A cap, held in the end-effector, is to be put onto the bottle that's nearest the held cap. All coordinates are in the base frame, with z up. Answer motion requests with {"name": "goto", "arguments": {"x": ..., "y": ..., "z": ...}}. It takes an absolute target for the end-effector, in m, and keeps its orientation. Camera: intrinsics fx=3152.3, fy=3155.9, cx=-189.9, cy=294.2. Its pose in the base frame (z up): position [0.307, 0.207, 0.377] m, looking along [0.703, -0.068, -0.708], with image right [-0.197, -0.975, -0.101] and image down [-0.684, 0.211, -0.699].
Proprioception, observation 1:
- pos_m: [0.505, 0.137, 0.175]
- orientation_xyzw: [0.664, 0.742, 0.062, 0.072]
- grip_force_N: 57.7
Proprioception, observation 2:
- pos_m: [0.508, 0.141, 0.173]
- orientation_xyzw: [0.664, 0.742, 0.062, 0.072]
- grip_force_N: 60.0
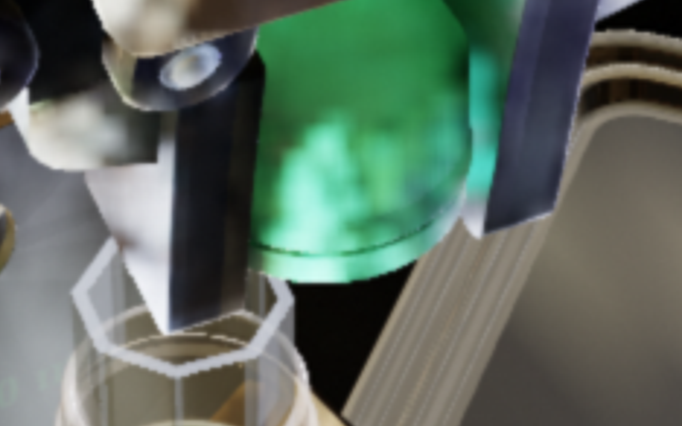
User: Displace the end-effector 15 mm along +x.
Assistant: {"name": "goto", "arguments": {"x": 0.523, "y": 0.141, "z": 0.173}}

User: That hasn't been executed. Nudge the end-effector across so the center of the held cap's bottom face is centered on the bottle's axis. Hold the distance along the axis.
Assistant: {"name": "goto", "arguments": {"x": 0.512, "y": 0.154, "z": 0.173}}
